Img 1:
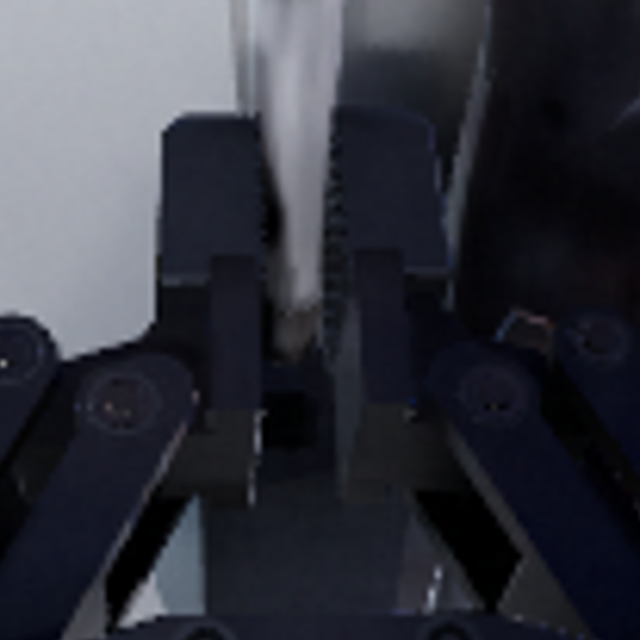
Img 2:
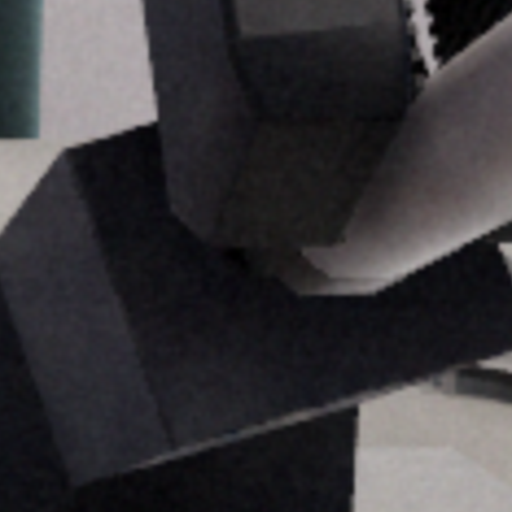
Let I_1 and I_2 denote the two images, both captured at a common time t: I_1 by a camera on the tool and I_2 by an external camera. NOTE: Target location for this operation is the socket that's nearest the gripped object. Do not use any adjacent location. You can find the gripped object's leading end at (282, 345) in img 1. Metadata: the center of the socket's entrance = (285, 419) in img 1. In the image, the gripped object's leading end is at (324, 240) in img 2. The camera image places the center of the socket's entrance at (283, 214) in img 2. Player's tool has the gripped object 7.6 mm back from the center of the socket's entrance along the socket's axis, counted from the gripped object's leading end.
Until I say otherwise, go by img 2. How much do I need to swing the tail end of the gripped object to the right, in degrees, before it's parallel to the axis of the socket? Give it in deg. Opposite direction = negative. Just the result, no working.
0

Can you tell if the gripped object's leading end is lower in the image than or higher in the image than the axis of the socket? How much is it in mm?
3.0 mm lower

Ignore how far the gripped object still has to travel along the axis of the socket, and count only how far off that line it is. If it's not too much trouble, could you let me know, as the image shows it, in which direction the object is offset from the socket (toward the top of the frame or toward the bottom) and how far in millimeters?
Toward the bottom of the frame, 3.0 mm

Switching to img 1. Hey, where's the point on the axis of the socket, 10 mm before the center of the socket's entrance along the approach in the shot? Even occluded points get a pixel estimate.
(287, 349)

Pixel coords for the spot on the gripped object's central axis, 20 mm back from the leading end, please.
(289, 187)

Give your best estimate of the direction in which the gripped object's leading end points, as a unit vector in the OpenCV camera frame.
[-0.02, 0.79, 0.61]

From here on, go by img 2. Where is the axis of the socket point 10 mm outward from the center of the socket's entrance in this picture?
(327, 183)

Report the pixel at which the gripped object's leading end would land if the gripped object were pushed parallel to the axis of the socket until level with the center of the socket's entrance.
(290, 261)

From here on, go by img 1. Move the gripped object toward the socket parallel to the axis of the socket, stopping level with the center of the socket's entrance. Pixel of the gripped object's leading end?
(280, 398)
